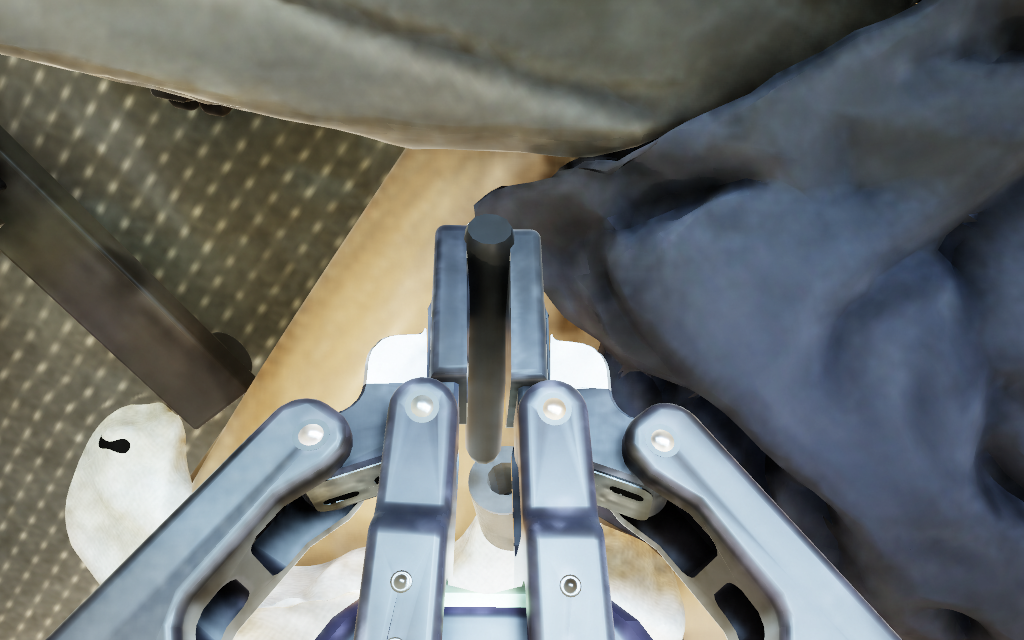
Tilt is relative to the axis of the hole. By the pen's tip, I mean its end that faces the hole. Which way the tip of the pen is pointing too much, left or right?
It points too much to the left.
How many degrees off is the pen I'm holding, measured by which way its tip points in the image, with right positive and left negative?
-8°
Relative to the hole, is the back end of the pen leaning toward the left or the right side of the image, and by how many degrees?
Toward the right side, 8 degrees
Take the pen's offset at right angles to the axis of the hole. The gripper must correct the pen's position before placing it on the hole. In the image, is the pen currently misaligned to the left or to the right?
To the left
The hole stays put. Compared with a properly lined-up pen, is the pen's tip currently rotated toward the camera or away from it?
The tip is rotated 3° away from the camera.
